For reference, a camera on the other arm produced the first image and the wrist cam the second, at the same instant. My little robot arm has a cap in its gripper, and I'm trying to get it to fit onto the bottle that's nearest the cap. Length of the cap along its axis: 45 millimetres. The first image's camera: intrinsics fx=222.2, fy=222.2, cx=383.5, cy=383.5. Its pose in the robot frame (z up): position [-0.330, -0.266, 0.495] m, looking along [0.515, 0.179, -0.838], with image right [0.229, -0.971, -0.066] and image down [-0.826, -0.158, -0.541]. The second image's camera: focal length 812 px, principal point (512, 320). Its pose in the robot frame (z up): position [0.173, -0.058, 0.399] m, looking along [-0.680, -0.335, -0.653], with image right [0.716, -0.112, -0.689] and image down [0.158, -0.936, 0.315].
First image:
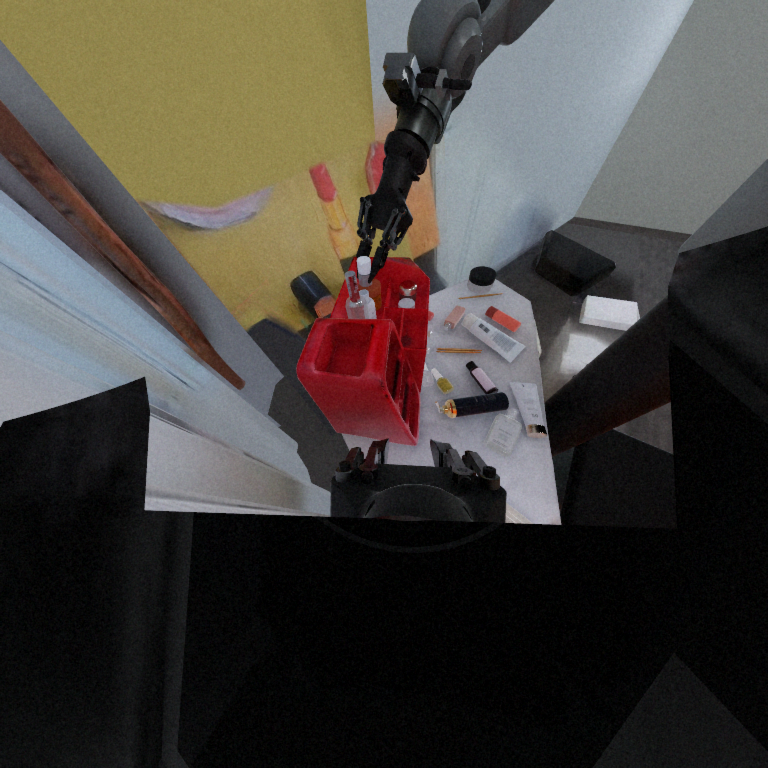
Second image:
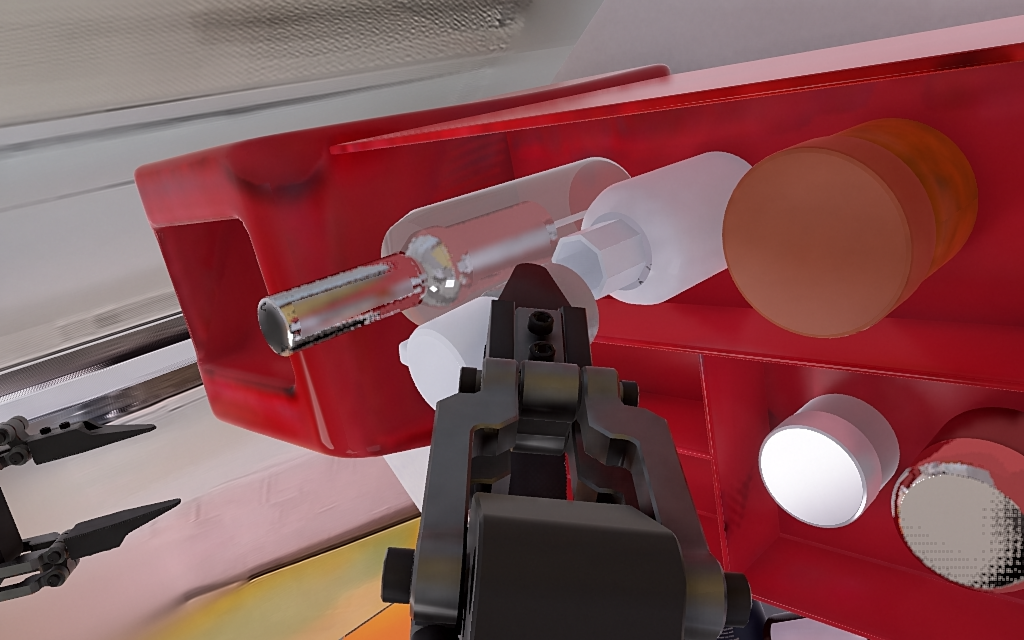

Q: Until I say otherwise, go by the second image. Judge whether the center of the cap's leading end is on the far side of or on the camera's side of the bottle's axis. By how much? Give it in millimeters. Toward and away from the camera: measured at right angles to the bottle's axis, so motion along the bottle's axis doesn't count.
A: 4 mm to the camera's side
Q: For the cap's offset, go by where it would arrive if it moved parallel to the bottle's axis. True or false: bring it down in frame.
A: False
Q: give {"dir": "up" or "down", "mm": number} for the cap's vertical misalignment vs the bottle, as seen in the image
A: {"dir": "down", "mm": 8}
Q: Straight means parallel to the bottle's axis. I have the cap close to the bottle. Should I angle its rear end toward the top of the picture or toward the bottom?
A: Top
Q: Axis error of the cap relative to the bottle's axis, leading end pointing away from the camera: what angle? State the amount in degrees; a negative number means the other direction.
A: -2
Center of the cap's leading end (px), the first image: (365, 283)
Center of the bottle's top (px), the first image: (363, 292)
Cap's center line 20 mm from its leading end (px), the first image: (364, 273)
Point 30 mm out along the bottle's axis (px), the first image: (361, 277)
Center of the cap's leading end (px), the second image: (563, 306)
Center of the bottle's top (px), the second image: (578, 268)
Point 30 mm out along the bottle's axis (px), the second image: (504, 300)
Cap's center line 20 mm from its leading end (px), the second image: (511, 334)
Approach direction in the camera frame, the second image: [0.69, -0.32, 0.65]
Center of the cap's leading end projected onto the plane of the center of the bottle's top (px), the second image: (599, 289)
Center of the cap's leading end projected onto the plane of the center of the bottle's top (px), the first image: (366, 290)
